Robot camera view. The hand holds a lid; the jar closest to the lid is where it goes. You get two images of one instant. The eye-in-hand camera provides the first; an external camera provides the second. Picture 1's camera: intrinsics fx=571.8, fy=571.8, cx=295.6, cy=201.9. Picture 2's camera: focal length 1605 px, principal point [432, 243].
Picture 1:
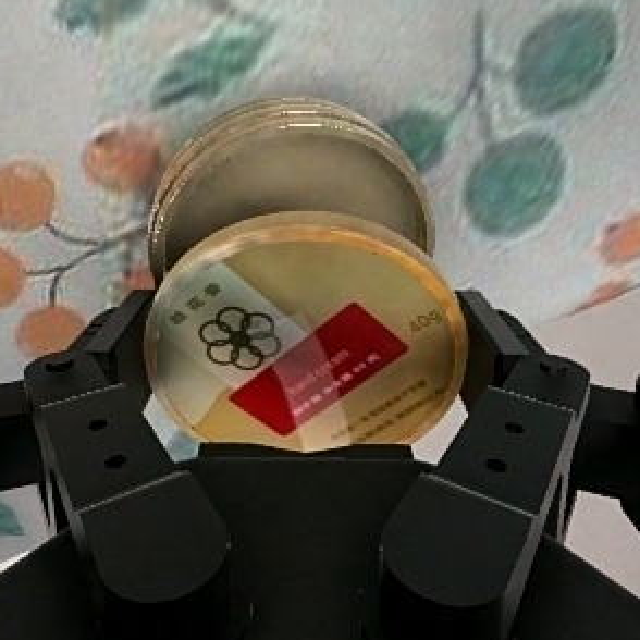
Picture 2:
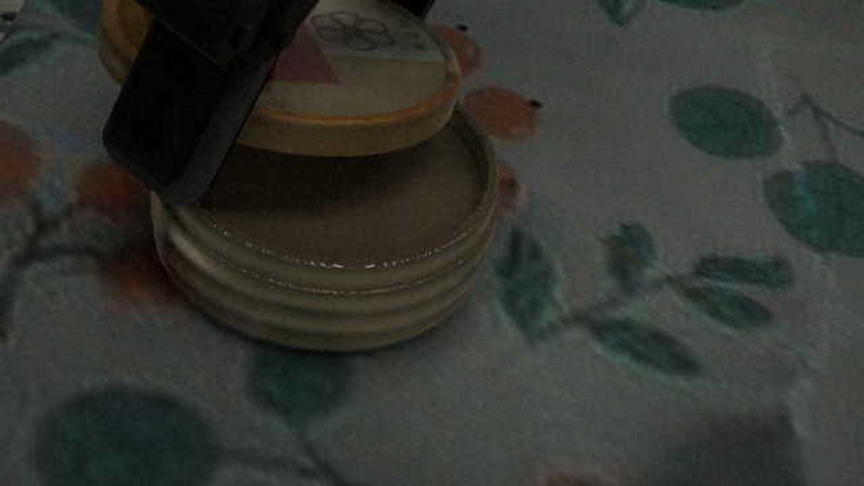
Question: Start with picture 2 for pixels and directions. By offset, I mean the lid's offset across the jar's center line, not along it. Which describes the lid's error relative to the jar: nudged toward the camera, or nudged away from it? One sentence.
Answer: It's nudged away from the camera.
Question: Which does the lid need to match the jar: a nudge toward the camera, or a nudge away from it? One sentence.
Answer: It needs a nudge toward the camera.
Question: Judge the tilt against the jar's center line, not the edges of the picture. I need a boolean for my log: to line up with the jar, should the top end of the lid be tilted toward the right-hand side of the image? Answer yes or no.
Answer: no
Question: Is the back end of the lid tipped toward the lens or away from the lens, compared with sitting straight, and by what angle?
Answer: Away from the lens, 10.9°
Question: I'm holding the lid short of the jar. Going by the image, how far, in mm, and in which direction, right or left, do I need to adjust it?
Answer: 13 mm, right
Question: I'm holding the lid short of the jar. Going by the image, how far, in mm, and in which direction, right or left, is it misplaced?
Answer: 13 mm, left
